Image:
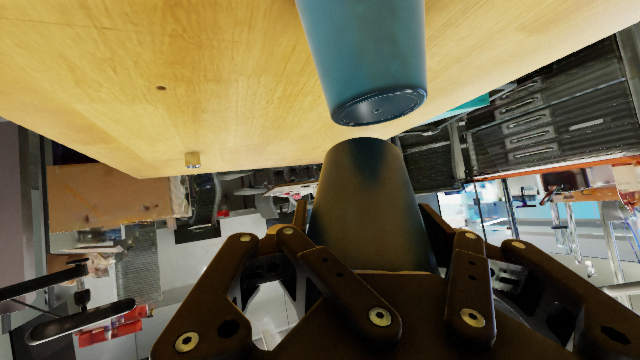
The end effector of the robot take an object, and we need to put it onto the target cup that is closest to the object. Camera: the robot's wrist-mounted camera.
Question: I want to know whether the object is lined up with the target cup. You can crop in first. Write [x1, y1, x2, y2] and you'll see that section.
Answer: [250, 30, 520, 300]
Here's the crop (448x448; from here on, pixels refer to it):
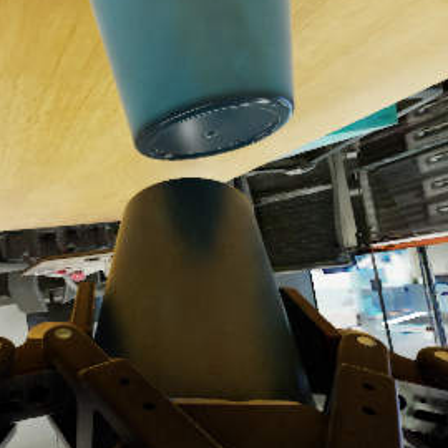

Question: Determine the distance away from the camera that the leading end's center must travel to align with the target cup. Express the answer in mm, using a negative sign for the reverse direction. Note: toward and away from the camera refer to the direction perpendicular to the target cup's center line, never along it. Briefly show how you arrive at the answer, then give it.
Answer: Leading end at (185, 216), target cup at (212, 136)
Gap along the axis ≈ 21.4 mm
Pushed straight on, it lands at (177, 168)
Its miss has a component of 23.4 px away from the camera
Scale that way ≈ 0.7 px/mm
Offset = 23.4 / 0.7 = 33.4 mm
Final answer: -33.4

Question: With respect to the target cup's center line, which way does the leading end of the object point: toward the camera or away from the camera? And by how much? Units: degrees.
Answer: 27° away

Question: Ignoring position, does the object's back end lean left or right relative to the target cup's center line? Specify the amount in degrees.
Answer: 5° left
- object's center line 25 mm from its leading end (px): (187, 266)
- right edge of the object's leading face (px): (251, 208)
